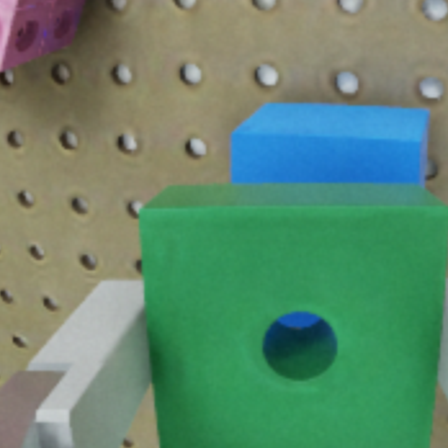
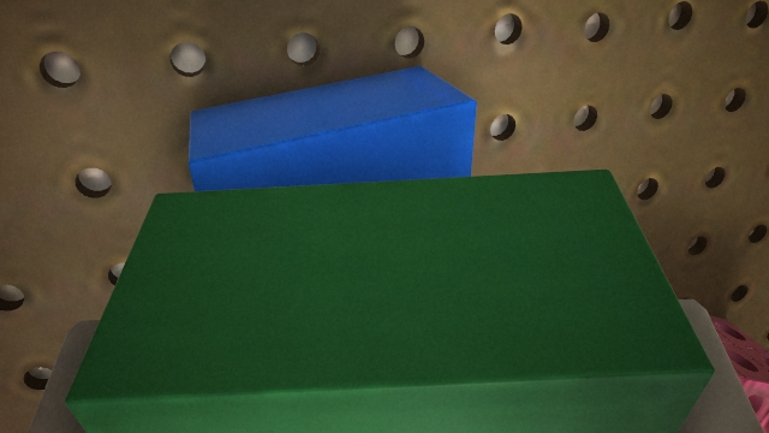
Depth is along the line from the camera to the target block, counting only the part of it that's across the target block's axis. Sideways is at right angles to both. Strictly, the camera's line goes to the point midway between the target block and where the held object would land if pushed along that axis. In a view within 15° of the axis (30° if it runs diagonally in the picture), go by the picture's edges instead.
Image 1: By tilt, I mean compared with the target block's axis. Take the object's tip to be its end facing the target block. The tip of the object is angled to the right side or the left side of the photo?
It is angled to the left side.
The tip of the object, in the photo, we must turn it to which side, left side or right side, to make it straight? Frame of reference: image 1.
right
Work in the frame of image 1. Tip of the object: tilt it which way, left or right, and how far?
8° to the right
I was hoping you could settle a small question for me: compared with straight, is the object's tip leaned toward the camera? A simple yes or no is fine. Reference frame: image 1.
No
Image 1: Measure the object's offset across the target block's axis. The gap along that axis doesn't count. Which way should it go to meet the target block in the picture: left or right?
Left
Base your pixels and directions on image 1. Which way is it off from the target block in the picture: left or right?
Right
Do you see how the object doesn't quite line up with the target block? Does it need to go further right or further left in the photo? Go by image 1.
It needs to go further left.
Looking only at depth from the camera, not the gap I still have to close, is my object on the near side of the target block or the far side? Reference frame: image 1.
It's on the far side.
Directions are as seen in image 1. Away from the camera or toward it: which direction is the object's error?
Away from the camera.
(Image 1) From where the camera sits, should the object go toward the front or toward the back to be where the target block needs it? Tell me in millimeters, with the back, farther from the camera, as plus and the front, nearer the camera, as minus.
-4.3 mm
